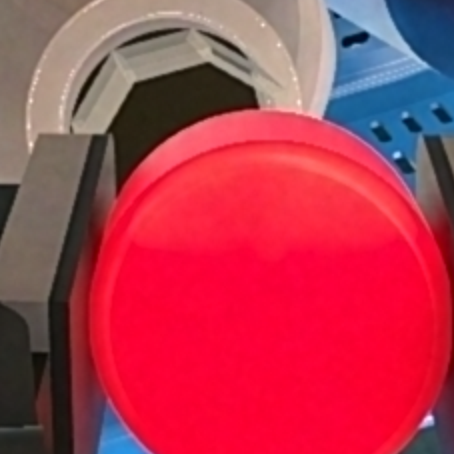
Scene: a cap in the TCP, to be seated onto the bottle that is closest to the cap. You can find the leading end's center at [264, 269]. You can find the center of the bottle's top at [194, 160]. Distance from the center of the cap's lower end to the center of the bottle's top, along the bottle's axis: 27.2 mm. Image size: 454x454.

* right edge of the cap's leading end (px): [429, 271]
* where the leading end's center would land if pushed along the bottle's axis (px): [213, 193]
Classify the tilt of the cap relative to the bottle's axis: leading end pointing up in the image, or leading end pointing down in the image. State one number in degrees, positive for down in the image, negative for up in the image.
1
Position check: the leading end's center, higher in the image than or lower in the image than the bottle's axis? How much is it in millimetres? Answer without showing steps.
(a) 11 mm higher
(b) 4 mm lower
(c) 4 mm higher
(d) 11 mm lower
b
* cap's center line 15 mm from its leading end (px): [270, 320]
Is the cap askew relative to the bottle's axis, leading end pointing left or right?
right
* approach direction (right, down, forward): [-0.12, -0.06, 0.99]
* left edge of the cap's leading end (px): [101, 268]
